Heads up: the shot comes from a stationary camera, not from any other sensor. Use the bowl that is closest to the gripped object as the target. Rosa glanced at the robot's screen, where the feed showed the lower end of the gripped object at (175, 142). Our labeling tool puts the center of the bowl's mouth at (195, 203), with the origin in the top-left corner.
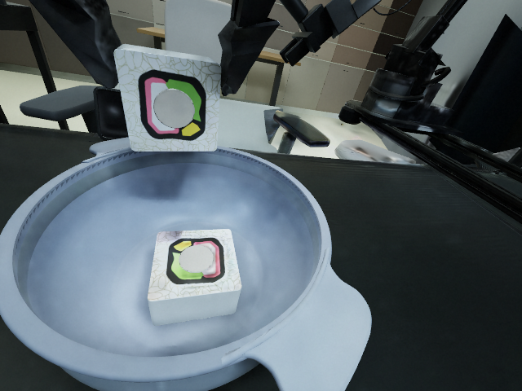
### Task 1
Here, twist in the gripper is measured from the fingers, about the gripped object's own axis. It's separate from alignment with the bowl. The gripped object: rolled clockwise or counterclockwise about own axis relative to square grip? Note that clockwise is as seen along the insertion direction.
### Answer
counterclockwise
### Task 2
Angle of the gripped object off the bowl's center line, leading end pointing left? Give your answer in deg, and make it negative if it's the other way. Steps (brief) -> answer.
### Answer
Leading end at (175, 142)
30 mm back along its center line: (171, 74)
If it were straight, that would be at (172, 75)
The difference has a component of 1.4 px left
At about 2.59 px/mm, that's 1.4 / 2.59 = 0.5 mm
Its top leans asin(0.5 / 30) = 1° that way, so its leading end points right
=> -1
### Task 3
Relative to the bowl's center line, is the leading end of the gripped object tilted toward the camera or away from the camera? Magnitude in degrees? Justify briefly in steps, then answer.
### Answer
Leading end at (175, 142)
30 mm back along its center line: (171, 74)
If it were straight, that would be at (172, 75)
The difference has a component of 0.4 px away from the camera
At about 0.47 px/mm, that's 0.4 / 0.47 = 0.9 mm
Its top leans asin(0.9 / 30) = 2° that way, so its leading end points toward the camera
=> toward, 2°
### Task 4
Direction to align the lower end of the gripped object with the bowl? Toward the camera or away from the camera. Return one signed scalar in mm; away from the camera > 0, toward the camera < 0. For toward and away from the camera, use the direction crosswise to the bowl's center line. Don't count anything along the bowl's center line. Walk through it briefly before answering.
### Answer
Leading end at (175, 142), bowl at (195, 203)
Gap along the axis ≈ 12.6 mm
Pushed straight in, it lands at (176, 164)
Its miss has a component of 38.6 px away from the camera
Scale that way ≈ 1.16 px/mm
Offset = 38.6 / 1.16 = 33.3 mm
=> -33.3
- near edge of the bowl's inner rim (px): (206, 350)
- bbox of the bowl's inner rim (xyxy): [11, 146, 319, 355]
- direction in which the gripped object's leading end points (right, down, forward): [-0.16, 0.81, 0.56]
